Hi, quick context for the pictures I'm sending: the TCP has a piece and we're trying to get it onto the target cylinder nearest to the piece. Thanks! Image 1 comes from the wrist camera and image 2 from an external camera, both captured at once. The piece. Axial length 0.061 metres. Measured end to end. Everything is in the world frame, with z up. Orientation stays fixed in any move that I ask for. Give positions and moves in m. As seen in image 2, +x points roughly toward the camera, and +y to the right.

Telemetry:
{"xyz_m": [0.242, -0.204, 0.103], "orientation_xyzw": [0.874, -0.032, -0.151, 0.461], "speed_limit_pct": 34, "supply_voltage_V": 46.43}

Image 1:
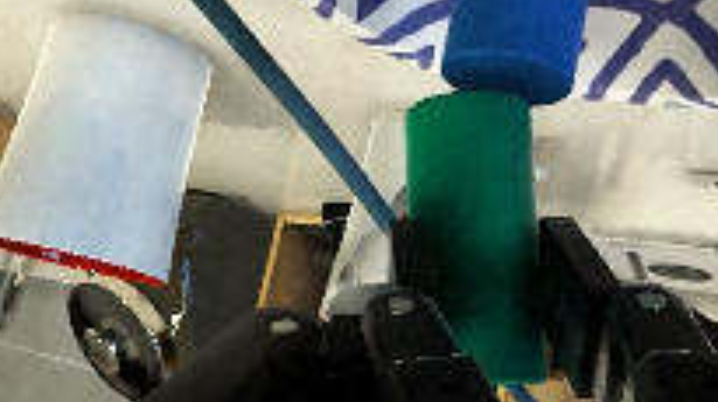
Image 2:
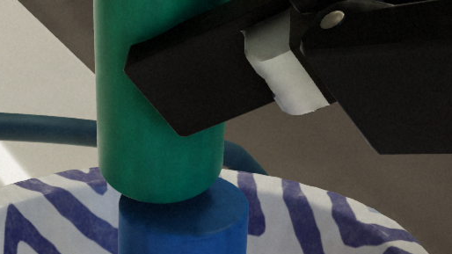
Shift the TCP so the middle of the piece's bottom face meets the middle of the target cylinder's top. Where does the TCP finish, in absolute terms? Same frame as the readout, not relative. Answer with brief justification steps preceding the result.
Now at [0.242, -0.204, 0.103]
Move by [0.007, 0.005, -0.006]
x: 0.242 + 0.007 = 0.249
y: -0.204 + 0.005 = -0.199
z: 0.103 - 0.006 = 0.097
=> [0.249, -0.199, 0.097]
